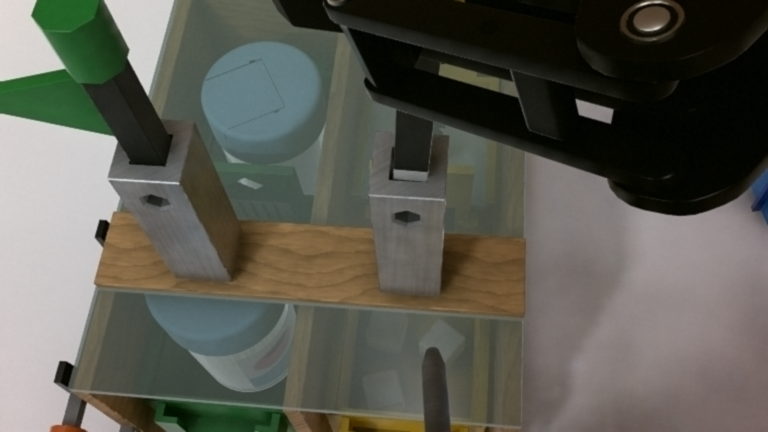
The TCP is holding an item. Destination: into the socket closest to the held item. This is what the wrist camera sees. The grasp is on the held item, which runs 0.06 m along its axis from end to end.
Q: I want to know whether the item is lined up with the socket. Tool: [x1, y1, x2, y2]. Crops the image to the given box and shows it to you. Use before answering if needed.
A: [280, 82, 630, 432]
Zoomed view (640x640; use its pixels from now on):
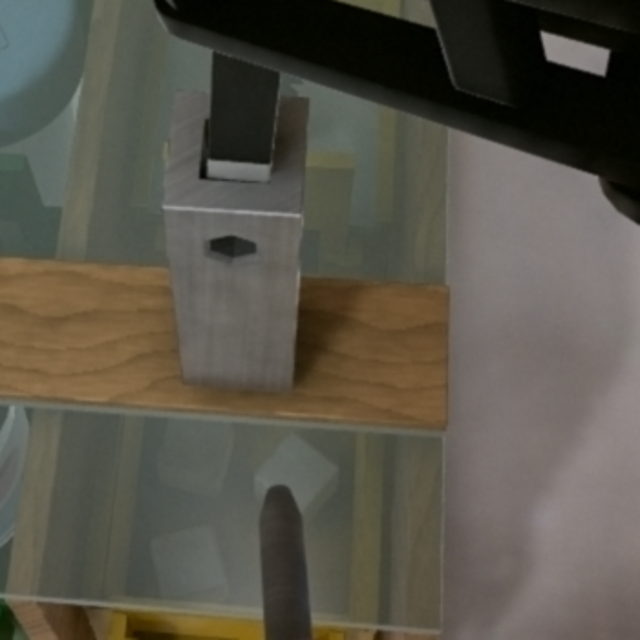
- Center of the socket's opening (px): (232, 249)
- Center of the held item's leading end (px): (278, 490)
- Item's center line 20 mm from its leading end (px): (287, 621)
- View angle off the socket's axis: 63°
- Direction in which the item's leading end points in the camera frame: [-0.01, -0.70, 0.71]
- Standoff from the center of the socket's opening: 37 mm
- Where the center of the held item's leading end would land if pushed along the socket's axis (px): (295, 245)
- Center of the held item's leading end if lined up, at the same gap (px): (210, 491)
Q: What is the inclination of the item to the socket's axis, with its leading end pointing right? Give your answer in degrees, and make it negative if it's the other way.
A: -6
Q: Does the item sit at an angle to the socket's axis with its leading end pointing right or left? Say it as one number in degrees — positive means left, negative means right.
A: 6
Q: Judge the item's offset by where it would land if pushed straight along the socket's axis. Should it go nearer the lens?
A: No
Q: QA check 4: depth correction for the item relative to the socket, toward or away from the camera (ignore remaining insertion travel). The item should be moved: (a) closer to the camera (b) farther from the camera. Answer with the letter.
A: b
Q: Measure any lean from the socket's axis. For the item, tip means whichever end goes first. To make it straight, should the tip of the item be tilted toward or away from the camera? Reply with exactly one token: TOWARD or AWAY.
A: TOWARD
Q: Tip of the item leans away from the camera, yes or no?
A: Yes
